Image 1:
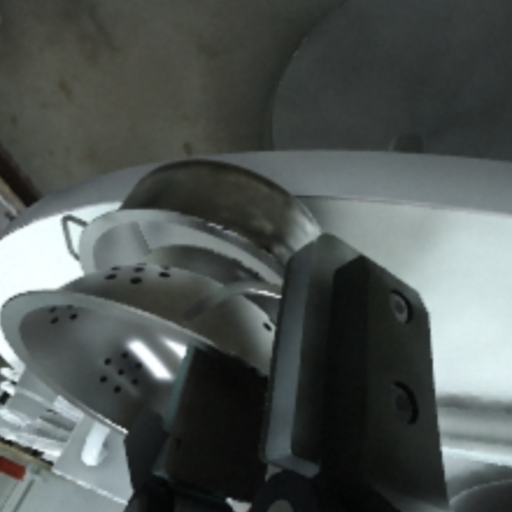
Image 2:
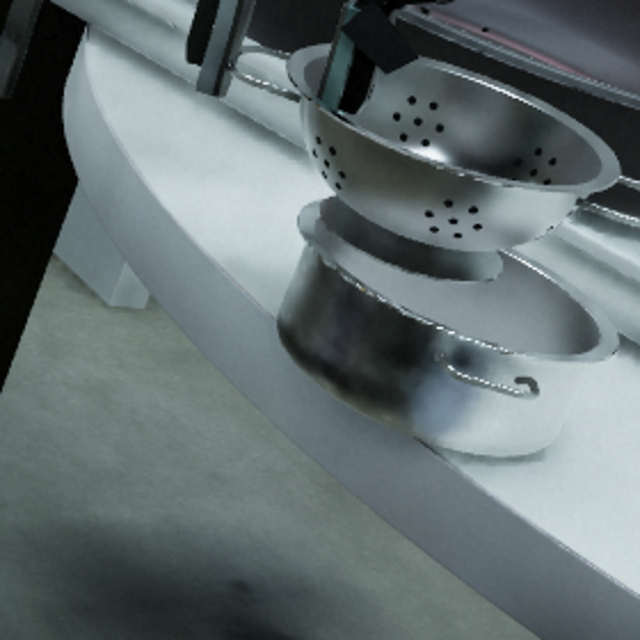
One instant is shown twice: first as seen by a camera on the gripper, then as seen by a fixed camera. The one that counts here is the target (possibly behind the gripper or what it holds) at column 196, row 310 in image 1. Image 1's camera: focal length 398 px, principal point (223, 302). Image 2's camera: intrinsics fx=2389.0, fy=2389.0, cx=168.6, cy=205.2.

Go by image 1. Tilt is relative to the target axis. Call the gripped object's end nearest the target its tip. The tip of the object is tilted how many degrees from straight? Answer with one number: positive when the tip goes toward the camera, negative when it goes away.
-3°
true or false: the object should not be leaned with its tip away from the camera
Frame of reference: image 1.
true
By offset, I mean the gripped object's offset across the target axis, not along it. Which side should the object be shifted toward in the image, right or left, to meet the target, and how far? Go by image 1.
Left, 4.4 mm
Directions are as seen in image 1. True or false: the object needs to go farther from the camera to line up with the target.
True
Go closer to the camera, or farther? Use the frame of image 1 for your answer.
Farther.
